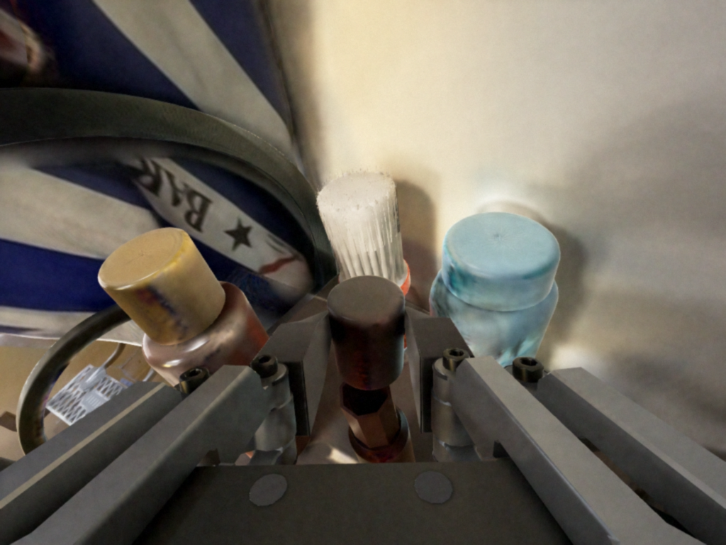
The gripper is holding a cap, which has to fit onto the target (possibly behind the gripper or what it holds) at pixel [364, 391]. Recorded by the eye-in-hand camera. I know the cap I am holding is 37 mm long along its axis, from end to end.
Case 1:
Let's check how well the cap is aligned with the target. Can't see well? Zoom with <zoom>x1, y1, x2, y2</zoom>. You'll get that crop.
<zoom>290, 270, 490, 470</zoom>
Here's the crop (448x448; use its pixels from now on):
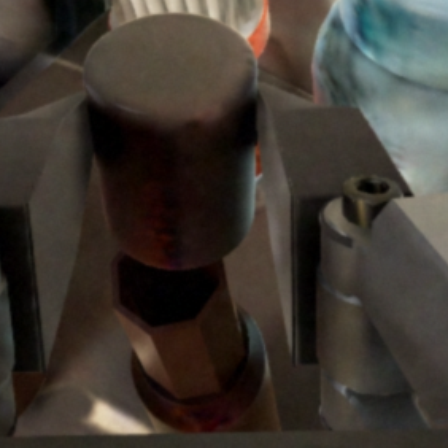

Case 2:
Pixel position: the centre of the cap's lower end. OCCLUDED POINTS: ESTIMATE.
(179, 206)

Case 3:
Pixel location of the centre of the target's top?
(167, 273)

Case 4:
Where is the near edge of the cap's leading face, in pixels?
(202, 268)

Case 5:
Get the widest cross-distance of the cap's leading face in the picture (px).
150 px

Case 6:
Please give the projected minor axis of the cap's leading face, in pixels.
118 px

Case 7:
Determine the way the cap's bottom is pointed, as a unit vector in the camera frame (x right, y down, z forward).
[0.07, 0.82, 0.56]

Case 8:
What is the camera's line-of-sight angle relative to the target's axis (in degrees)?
28°

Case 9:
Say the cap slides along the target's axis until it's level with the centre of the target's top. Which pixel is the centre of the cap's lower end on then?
(187, 232)

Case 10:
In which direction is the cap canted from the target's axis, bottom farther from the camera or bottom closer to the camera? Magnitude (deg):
Closer, 7°

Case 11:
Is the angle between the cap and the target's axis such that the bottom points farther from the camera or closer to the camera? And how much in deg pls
Closer, 7°

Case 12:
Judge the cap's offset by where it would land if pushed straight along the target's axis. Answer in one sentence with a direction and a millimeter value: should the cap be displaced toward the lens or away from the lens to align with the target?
It should be displaced 6.9 mm toward the lens.

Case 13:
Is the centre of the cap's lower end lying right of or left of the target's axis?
Right

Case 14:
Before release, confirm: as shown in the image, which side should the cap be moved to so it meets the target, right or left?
Left

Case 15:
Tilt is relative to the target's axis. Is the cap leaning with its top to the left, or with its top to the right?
Top to the right

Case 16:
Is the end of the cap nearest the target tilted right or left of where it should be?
left
